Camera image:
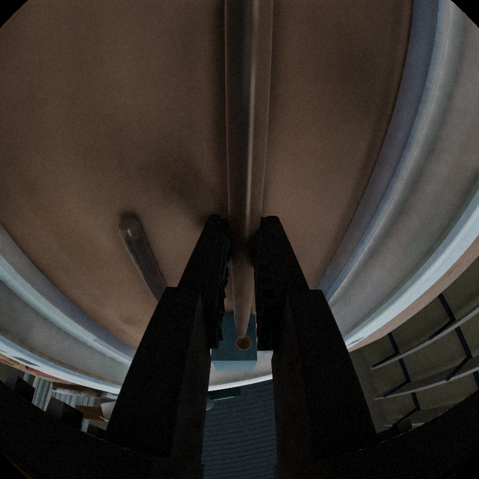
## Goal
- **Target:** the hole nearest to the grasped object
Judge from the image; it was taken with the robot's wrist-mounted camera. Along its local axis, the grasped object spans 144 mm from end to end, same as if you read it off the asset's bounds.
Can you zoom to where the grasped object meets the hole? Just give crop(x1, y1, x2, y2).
crop(190, 260, 290, 360)
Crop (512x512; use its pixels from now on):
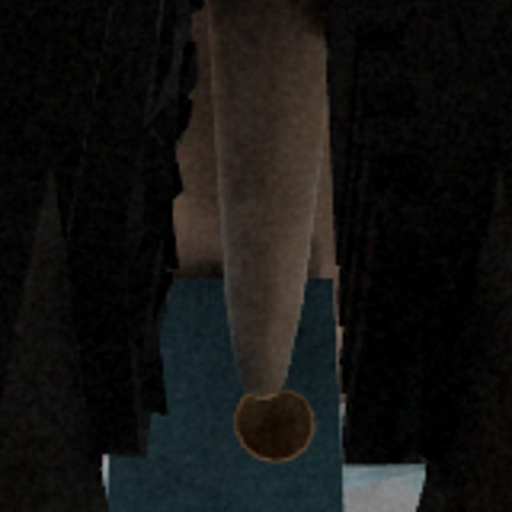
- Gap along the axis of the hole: 9.4 mm
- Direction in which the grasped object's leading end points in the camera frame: [-0.01, 0.73, 0.68]
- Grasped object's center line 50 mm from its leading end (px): [269, 123]
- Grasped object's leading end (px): [261, 376]
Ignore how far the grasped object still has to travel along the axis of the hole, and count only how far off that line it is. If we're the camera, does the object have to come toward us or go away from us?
toward us
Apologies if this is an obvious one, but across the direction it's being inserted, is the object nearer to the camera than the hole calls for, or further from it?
further
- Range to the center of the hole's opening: 13.8 cm
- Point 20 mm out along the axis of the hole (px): [279, 373]
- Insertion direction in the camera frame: [-0.01, 0.67, 0.74]
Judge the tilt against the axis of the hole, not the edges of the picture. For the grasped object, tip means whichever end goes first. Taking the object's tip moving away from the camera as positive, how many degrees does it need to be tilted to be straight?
5°
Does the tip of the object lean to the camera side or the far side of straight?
It leans to the camera side, by 5°.
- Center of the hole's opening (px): [273, 423]
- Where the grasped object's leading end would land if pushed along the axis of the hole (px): [259, 400]
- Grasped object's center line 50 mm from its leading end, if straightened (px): [274, 170]
